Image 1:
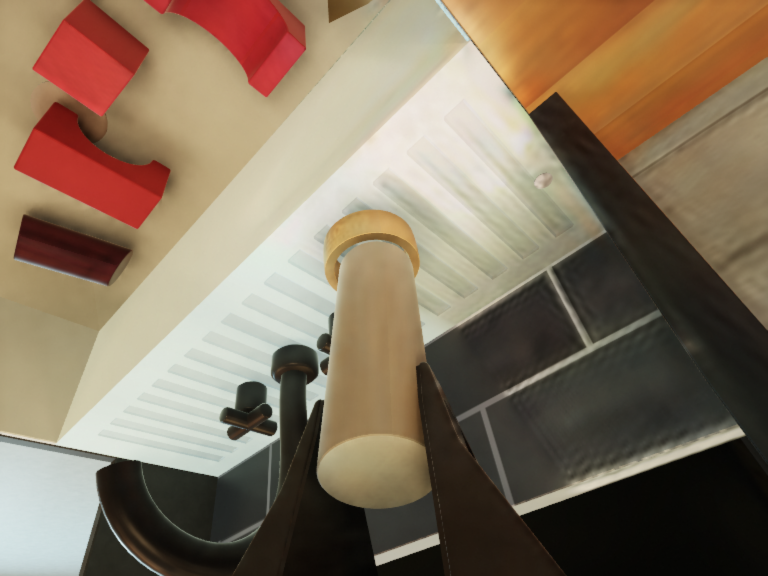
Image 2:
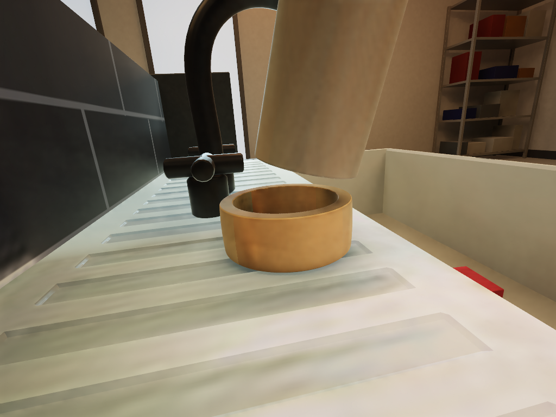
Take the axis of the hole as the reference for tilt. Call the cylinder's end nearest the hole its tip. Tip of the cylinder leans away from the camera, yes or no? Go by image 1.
Yes

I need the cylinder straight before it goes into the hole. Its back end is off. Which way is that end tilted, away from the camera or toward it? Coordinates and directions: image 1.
Toward the camera.

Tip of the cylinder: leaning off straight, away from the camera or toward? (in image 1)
Away

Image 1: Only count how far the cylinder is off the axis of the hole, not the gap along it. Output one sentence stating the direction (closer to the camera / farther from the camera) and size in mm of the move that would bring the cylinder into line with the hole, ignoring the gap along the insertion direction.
Move it 7.6 mm farther from the camera.

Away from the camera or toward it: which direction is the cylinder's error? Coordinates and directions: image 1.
Toward the camera.

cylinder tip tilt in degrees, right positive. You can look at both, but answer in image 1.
5

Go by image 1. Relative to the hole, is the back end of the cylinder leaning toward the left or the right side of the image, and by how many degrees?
Toward the left side, 5 degrees

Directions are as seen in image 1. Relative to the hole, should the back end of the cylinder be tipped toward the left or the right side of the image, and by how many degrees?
Toward the right side, 5 degrees

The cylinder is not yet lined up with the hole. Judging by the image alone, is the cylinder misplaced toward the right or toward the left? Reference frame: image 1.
Toward the right

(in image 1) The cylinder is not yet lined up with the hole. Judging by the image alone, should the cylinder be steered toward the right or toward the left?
Toward the left
